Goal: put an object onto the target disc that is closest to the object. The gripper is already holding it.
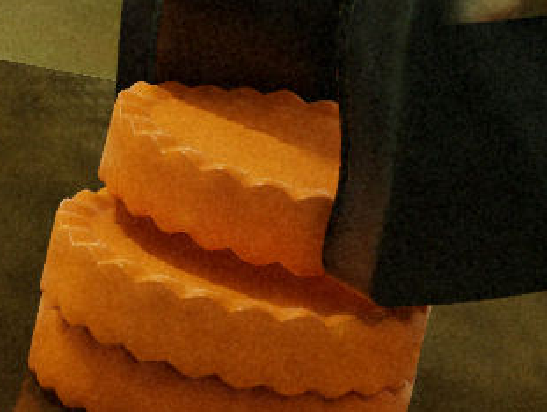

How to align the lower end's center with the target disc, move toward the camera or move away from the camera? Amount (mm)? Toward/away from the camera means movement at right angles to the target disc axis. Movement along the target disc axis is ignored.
5.9 mm toward
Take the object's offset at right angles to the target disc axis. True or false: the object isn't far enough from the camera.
False
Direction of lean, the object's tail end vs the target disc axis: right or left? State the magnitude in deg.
1 deg right
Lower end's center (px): (283, 219)
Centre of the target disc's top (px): (246, 248)
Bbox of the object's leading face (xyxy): [97, 152, 467, 289]
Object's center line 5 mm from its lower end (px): (297, 163)
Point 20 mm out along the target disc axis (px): (300, 17)
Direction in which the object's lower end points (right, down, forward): [-0.24, 0.93, 0.28]
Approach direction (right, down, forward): [-0.22, 0.93, 0.28]
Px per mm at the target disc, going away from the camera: 3.3
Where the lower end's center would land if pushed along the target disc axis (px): (279, 236)
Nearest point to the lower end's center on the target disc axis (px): (250, 231)
